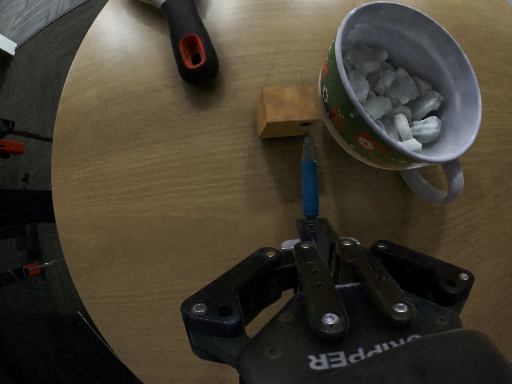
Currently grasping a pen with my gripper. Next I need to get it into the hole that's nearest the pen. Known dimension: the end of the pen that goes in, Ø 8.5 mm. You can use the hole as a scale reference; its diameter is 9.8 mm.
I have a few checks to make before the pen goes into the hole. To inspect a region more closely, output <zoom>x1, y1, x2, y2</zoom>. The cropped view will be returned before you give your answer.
<zoom>250, 80, 350, 180</zoom>
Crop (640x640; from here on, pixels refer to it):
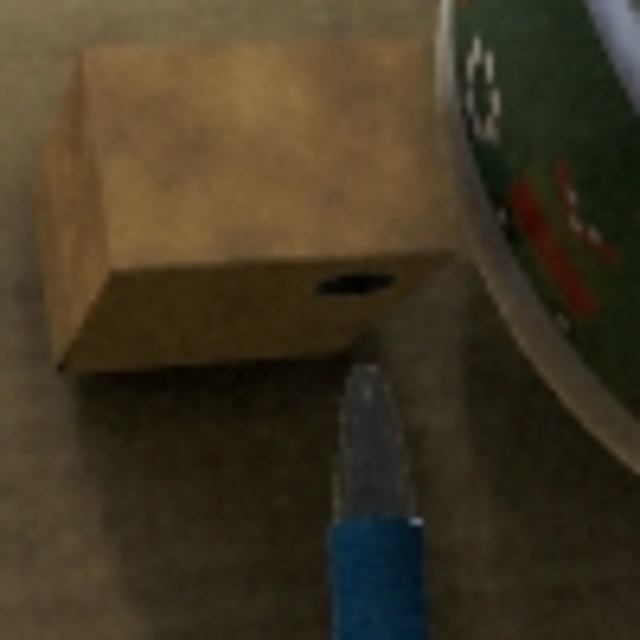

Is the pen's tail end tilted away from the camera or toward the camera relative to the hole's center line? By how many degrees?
toward, 2°
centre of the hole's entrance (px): (355, 284)
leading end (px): (366, 370)
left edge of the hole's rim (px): (313, 290)
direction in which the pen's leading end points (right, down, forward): [-0.02, -1.00, 0.03]
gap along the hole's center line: 11.7 mm
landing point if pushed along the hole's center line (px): (349, 268)
